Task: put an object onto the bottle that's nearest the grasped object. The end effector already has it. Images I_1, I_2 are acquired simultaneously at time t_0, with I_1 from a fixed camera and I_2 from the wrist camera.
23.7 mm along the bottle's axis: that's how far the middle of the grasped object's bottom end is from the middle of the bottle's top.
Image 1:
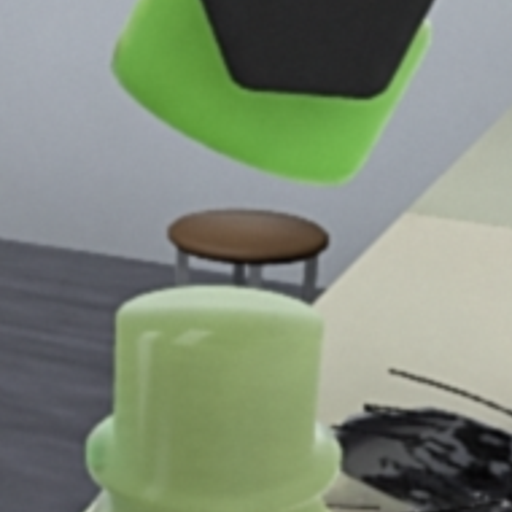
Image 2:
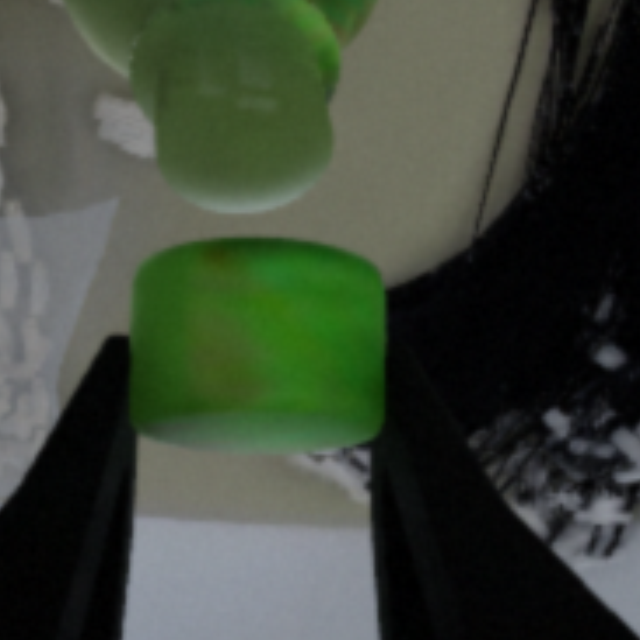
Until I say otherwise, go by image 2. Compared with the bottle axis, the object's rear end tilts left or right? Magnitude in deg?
7° left
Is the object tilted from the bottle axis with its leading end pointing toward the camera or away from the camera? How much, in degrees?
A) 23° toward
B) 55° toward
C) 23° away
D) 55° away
A
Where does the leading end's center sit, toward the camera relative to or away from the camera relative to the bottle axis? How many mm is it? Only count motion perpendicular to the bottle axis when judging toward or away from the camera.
0 mm
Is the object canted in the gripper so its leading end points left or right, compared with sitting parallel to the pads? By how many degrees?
0°
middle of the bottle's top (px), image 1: [220, 316]
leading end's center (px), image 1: [234, 114]
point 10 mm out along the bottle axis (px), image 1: [224, 233]
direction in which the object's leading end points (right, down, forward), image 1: [-0.47, 0.81, 0.36]
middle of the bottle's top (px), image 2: [245, 150]
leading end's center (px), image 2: [258, 281]
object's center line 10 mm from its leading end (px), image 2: [257, 360]
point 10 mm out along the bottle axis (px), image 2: [250, 200]
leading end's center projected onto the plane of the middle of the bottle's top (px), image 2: [244, 152]
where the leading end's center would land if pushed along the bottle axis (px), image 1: [224, 317]
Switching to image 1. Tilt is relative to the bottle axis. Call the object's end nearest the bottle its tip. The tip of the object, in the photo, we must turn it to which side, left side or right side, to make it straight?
right
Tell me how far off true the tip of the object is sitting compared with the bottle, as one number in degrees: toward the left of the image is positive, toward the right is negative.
22°
